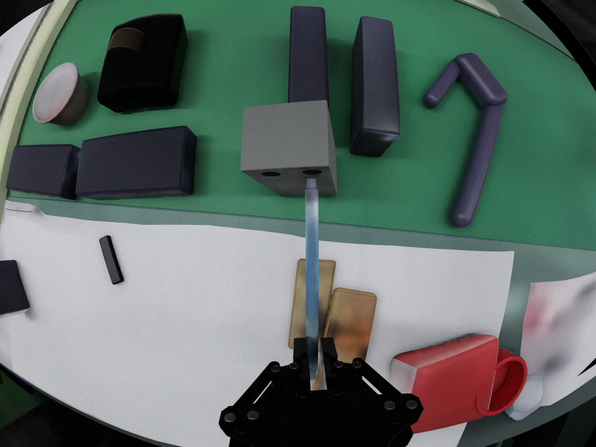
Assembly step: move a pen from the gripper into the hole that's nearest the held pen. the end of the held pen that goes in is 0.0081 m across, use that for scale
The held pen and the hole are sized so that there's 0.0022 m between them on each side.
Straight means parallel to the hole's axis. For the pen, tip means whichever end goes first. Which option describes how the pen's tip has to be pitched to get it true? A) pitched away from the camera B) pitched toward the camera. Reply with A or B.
A
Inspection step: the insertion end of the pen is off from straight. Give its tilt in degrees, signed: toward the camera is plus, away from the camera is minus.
3°
